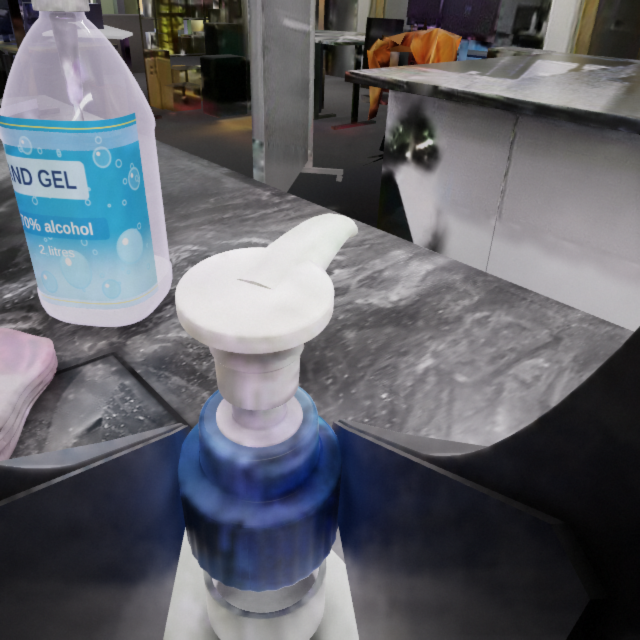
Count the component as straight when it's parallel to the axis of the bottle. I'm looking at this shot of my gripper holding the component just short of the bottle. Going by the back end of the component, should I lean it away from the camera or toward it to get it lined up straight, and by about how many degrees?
Away from the camera, 7°

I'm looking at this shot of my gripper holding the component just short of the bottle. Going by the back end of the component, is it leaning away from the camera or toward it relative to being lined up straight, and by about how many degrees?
Toward the camera, 7°

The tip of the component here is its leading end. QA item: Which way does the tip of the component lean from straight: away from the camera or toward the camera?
The tip leans 7° away from the camera.
